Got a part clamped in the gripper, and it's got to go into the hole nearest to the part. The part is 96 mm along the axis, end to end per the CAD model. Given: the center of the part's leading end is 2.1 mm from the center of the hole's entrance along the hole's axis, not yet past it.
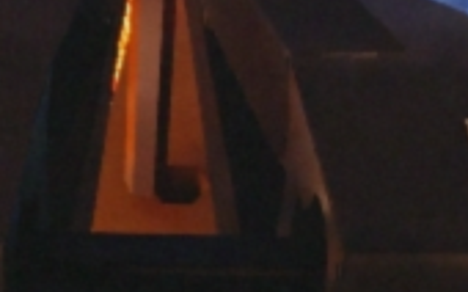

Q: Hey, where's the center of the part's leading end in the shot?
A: (145, 185)
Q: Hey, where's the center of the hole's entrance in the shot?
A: (179, 184)
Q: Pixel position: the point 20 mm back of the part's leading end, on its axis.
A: (150, 94)
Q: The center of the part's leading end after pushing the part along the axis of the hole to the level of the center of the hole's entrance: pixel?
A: (146, 194)
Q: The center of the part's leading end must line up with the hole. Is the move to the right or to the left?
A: right
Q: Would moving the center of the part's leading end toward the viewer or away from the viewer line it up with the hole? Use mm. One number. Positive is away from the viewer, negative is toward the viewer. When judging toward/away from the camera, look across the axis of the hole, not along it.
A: +1.1
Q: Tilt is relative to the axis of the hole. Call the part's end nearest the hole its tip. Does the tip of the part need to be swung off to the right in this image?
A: Yes.
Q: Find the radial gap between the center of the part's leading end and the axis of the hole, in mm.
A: 6.0
